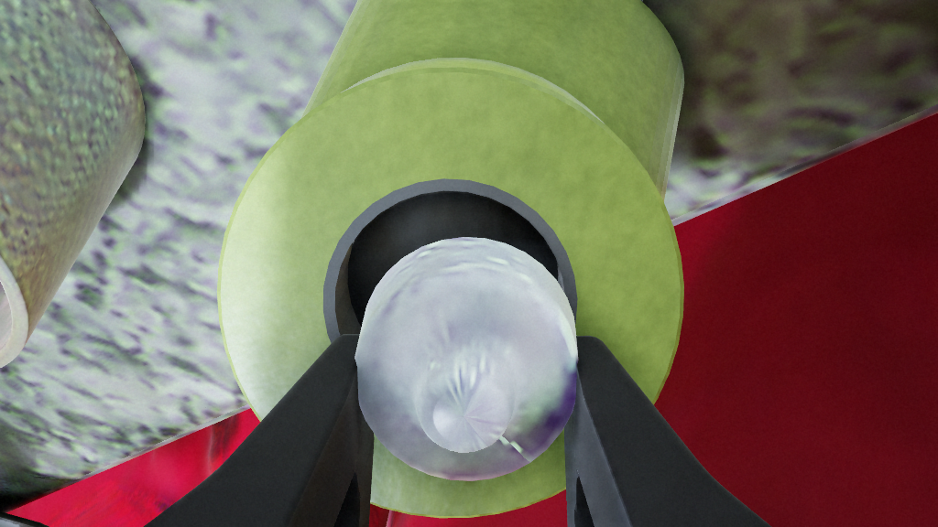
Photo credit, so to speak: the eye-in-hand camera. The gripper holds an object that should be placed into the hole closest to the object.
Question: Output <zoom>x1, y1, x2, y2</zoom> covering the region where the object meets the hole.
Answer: <zoom>270, 40, 740, 510</zoom>
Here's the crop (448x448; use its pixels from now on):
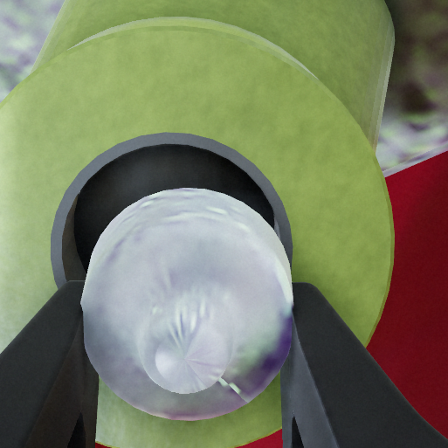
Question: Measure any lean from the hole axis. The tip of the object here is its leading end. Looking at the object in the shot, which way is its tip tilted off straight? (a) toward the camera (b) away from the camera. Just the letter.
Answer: a
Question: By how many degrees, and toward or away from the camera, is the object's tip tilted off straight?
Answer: 3 degrees, toward the camera.
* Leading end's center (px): (189, 282)
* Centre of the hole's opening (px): (171, 252)
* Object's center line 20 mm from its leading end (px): (184, 354)
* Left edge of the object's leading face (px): (88, 274)
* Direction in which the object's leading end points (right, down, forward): [0.02, -0.28, 0.96]
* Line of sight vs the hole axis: 15 deg
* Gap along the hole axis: 12 mm
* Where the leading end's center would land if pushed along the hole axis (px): (190, 253)
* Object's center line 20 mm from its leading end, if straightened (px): (187, 344)
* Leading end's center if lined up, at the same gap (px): (168, 281)
